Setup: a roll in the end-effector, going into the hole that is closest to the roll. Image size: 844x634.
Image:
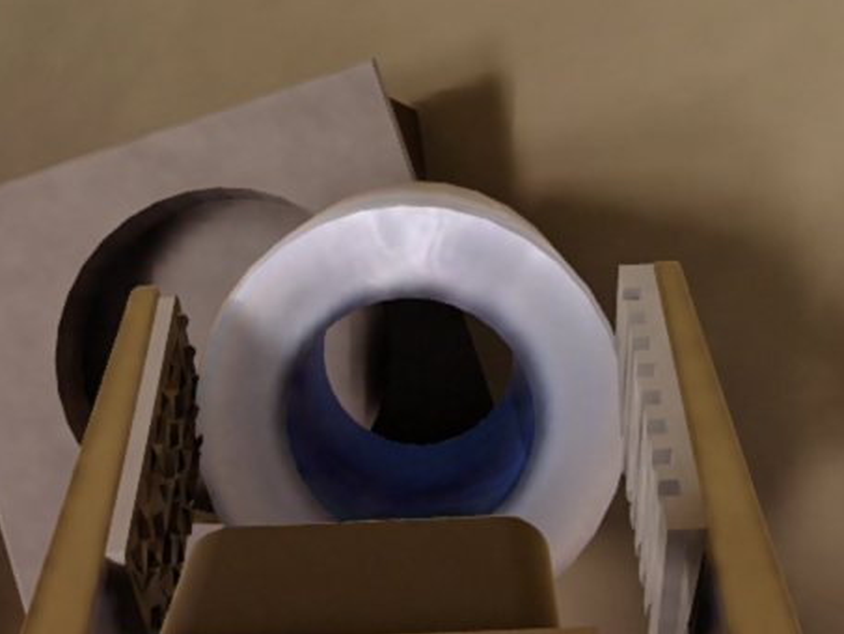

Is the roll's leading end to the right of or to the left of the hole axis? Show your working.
Leading end at (418, 351), hole at (221, 353)
Gap along the axis ≈ 5.2 mm
Pushed straight in, it lands at (419, 351)
Its miss has a component of 197.9 px to the right
Scale that way ≈ 5.91 px/mm
Offset = 197.9 / 5.91 = 33.5 mm
Answer: Right
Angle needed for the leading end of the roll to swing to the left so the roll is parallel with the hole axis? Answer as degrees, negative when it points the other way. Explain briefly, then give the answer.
Leading end at (418, 351)
50 mm back along its center line: (411, 416)
If it were straight, that would be at (405, 346)
The difference has a component of 5.3 px to the right
At about 7.86 px/mm, that's 5.3 / 7.86 = 0.7 mm
Its tail end leans asin(0.7 / 50) = 1° that way, so its leading end points to the left
Answer: -1
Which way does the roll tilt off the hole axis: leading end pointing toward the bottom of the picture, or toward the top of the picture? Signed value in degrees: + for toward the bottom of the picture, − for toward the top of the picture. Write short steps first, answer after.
Leading end at (418, 351)
50 mm back along its center line: (411, 416)
If it were straight, that would be at (405, 346)
The difference has a component of 69.5 px toward the bottom of the picture
At about 7.94 px/mm, that's 69.5 / 7.94 = 8.8 mm
Its tail end leans asin(8.8 / 50) = 10° that way, so its leading end points toward the top of the picture
Answer: -10
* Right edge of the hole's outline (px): (389, 353)
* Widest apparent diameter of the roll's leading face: 341 px
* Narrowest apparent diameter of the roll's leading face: 335 px
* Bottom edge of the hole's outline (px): (218, 525)
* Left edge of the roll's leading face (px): (248, 351)
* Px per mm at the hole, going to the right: 5.9
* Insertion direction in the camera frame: [0.02, 0.12, 0.99]
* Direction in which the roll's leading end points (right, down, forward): [0.01, -0.05, 1.00]
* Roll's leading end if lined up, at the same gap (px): (215, 353)
